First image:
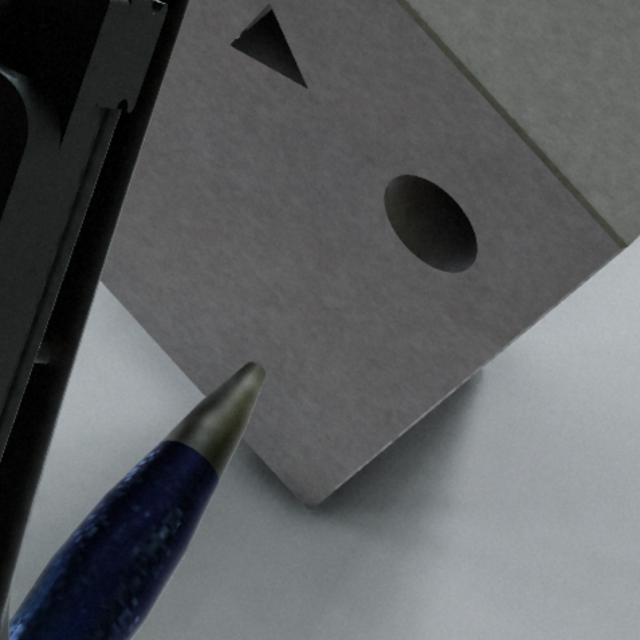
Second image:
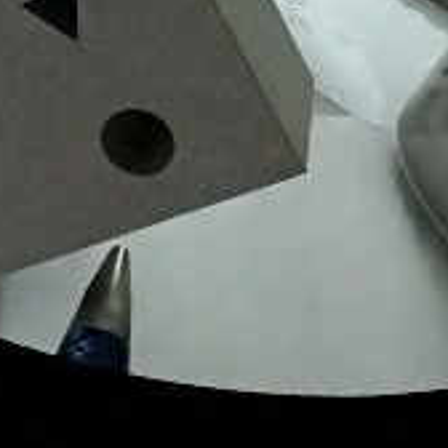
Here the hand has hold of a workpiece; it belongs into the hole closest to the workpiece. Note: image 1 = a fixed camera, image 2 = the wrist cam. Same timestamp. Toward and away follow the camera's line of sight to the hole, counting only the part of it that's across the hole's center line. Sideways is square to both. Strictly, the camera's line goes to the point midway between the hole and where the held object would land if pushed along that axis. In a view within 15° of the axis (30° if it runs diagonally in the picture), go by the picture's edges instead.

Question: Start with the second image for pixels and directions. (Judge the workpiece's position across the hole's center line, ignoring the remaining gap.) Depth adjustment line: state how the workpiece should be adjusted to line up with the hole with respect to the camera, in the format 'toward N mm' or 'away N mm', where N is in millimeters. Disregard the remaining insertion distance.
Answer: away 6.6 mm
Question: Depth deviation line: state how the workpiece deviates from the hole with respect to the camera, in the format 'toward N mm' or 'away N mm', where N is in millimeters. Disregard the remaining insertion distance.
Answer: toward 6.6 mm
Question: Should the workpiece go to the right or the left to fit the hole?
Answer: It should go to the left.
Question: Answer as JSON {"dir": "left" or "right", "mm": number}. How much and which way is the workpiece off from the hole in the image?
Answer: {"dir": "right", "mm": 4.1}
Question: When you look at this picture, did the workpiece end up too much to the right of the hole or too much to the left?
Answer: right
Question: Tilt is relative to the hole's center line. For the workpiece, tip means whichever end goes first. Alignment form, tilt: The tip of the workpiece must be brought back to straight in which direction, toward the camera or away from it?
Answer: The tip must be brought back 7° away from the camera.
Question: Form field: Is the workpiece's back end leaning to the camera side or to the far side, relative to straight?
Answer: The back end leans 7° to the far side.
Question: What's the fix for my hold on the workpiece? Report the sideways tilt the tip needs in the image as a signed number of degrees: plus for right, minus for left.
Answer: 7°
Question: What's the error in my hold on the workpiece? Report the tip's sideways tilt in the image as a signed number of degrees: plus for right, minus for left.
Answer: -7°
